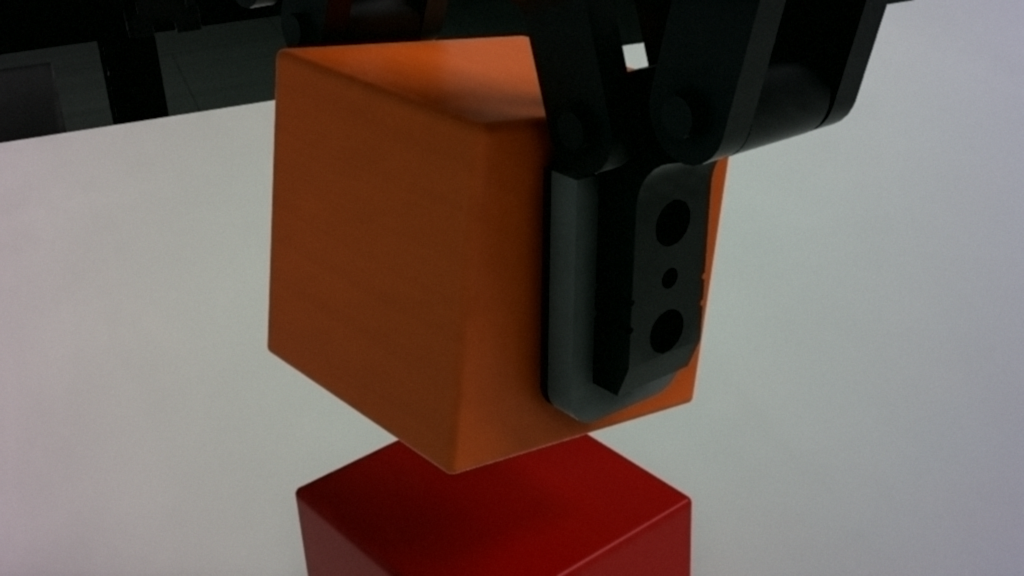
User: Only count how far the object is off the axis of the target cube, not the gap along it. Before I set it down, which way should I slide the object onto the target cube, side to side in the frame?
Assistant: Right

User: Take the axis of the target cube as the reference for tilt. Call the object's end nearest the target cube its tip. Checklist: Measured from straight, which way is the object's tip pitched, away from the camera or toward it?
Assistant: The tip is pitched 8° toward the camera.

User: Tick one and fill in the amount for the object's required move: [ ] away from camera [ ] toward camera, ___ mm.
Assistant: Away from camera, 3.9 mm

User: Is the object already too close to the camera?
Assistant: Yes

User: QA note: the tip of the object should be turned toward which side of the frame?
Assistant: Right

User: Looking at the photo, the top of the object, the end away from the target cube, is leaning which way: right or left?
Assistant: right

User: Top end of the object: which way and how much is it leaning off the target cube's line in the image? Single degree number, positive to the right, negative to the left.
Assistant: 8°
